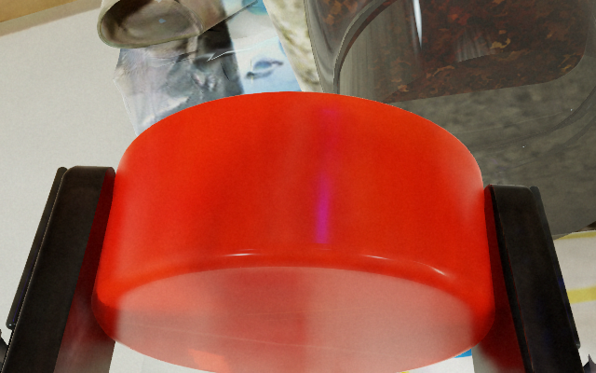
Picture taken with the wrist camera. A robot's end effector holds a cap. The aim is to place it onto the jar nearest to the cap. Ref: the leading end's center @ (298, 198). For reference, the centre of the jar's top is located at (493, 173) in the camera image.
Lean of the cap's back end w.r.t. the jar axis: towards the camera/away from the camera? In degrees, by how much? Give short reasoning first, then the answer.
If it were straight, the cap would be seen about 53° from end-on
It's seen about 62° from end-on
Its back end leans 62 - 53 = 9° away from the camera, so its leading end points towards the camera
Answer: 9° away

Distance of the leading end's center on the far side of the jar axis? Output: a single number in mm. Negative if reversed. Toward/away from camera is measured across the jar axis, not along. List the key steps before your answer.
Leading end at (298, 198), jar at (493, 173)
Gap along the axis ≈ 5.9 mm
Pushed straight on, it lands at (299, 169)
Its miss has a component of 22.0 px towards the camera
Scale that way ≈ 3.91 px/mm
Offset = 22.0 / 3.91 = 5.6 mm
Answer: -5.6

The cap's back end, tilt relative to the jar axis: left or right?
left
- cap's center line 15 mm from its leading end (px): (295, 289)
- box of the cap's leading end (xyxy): [117, 88, 482, 266]
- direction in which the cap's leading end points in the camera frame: [0.03, -0.87, 0.49]
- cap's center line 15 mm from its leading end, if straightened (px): (296, 282)
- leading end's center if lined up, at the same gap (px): (499, 202)
